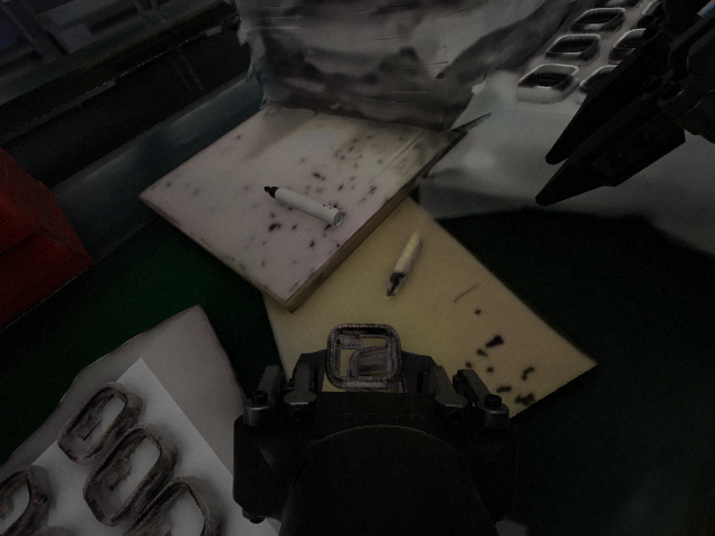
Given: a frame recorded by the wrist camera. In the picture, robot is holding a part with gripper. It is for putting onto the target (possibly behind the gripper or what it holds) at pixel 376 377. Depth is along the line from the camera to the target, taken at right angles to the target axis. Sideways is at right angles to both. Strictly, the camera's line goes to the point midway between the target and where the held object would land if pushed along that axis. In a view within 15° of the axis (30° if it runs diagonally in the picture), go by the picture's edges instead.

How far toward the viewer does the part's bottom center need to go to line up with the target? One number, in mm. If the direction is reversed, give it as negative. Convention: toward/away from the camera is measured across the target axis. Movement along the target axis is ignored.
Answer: +11.5
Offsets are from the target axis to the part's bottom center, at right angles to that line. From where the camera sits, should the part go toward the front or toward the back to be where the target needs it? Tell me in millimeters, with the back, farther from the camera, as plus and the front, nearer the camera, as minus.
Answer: -11.5 mm
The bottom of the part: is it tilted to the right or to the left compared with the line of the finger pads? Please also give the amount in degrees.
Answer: 0.0°
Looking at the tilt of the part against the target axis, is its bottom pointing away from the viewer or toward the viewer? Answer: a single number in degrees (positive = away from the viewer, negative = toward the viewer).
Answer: +8.4
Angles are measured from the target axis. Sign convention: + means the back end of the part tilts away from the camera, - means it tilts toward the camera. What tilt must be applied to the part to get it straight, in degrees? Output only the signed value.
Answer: +8.4
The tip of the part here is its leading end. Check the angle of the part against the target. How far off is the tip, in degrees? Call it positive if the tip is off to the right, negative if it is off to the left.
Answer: -14.1°
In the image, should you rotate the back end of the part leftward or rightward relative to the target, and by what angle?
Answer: Leftward, 14.1°
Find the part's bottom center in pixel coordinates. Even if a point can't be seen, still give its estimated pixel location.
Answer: (363, 358)
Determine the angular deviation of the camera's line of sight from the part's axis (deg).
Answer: 24.6
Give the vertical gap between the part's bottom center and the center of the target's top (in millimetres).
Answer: 10.8
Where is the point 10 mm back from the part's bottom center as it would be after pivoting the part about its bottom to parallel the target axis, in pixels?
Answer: (359, 351)
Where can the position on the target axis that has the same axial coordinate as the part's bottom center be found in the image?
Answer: (373, 371)
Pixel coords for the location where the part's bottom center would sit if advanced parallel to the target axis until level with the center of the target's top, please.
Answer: (367, 365)
